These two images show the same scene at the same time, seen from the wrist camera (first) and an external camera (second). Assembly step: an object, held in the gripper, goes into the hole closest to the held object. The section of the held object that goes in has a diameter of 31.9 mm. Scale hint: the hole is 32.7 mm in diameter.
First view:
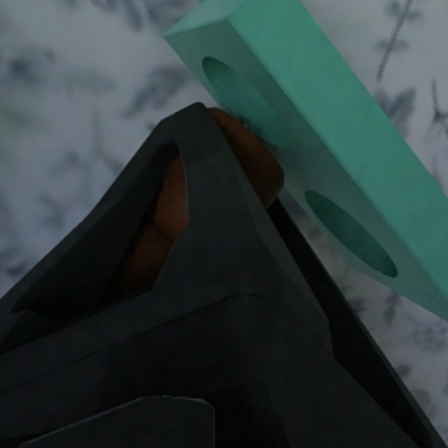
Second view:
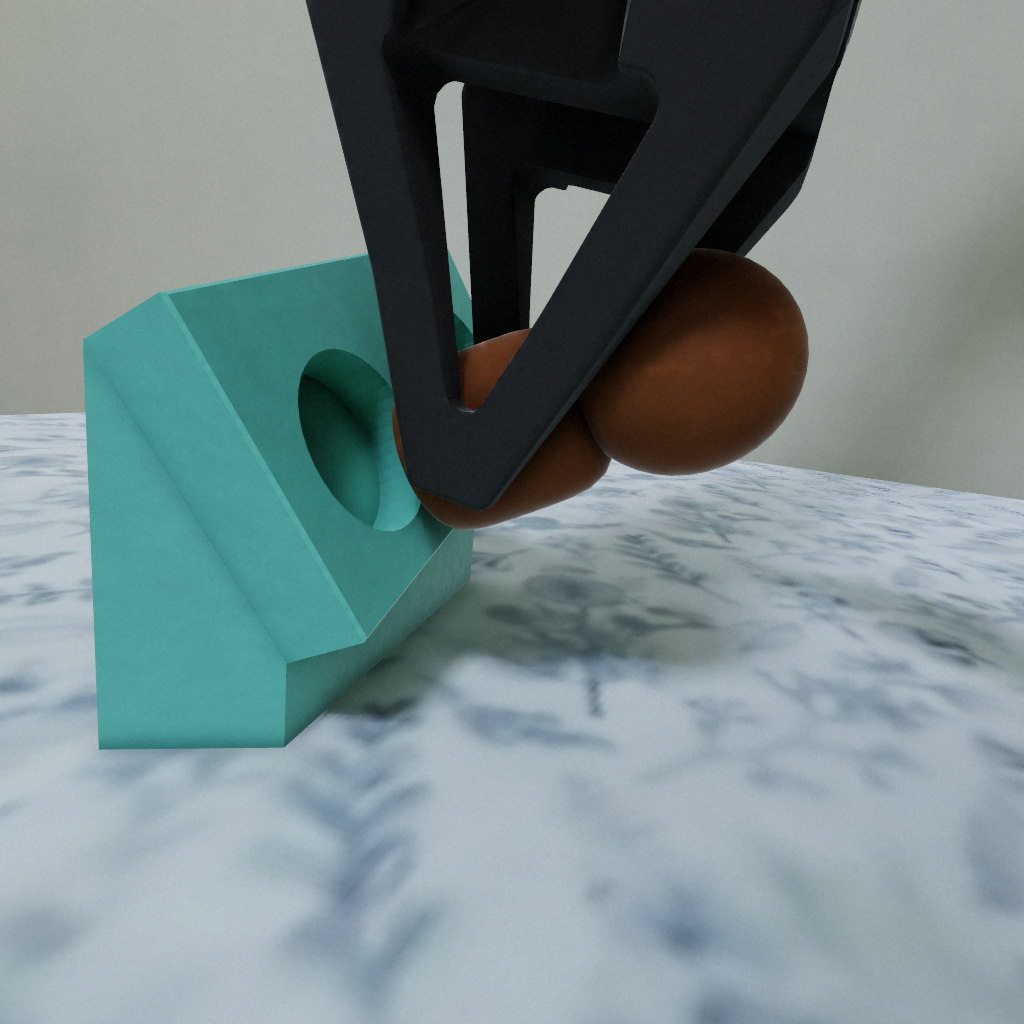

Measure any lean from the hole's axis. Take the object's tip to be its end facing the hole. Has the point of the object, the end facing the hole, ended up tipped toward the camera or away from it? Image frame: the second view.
Toward the camera

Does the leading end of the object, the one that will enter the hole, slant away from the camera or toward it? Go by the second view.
toward

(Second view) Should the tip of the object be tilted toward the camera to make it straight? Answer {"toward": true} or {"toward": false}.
{"toward": false}

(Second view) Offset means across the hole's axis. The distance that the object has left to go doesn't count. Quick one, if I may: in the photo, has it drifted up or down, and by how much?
Down, 6.9 mm

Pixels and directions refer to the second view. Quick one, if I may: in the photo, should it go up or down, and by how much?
Up, 6.9 mm

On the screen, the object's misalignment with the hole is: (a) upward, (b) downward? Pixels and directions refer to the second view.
(b) downward

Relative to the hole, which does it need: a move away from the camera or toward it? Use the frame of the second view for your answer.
toward

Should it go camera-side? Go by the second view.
Yes.
